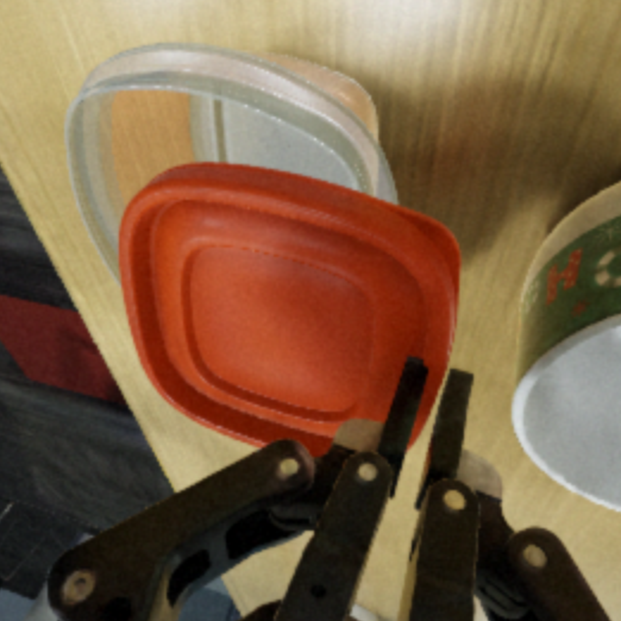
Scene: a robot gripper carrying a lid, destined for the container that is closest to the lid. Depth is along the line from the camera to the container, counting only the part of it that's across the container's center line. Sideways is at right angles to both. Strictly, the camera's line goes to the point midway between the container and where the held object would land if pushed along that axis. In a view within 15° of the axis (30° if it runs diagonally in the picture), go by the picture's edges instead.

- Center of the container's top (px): (216, 247)
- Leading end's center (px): (288, 323)
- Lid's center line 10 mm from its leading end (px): (277, 341)
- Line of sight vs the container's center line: 49.3 degrees
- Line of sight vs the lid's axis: 44.1 degrees
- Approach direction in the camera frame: [0.29, -0.67, 0.68]
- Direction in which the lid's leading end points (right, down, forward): [0.30, -0.54, 0.79]
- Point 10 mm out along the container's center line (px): (203, 265)
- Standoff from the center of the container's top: 12 mm
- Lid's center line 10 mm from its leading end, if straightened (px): (277, 344)
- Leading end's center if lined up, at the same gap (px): (200, 268)
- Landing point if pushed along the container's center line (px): (299, 299)
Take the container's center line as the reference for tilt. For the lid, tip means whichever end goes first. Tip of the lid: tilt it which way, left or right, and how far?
4.7° to the left
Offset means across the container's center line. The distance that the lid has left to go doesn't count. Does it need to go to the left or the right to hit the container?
left
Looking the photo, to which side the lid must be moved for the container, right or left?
Left
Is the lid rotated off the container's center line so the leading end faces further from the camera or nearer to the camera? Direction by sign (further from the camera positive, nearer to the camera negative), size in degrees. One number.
8.1
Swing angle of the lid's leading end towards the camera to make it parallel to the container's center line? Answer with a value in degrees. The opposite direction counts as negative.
8.1
